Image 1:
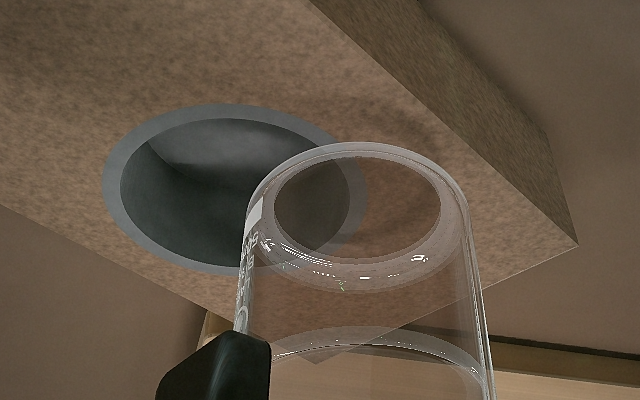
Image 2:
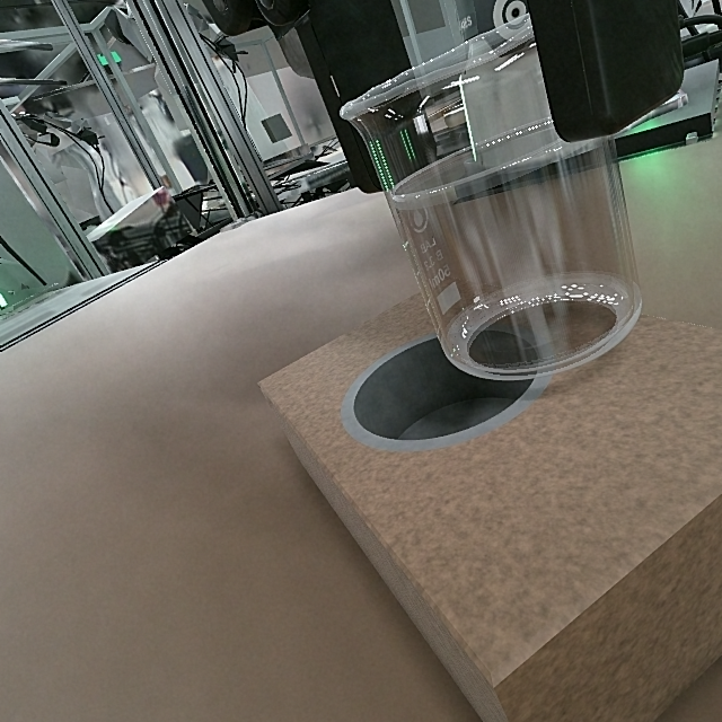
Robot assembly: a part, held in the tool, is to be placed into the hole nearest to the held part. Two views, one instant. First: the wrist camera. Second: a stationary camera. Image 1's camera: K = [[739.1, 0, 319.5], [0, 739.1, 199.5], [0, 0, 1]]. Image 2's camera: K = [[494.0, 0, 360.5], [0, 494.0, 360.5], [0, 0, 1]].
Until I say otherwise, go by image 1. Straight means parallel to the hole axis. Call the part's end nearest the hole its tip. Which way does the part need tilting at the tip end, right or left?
Left

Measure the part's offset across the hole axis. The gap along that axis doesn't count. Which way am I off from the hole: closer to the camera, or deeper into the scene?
Closer to the camera.

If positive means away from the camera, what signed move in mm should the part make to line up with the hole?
+4.2 mm

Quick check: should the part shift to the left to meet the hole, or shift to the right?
It should shift to the left.

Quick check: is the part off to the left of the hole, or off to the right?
It's off to the right.
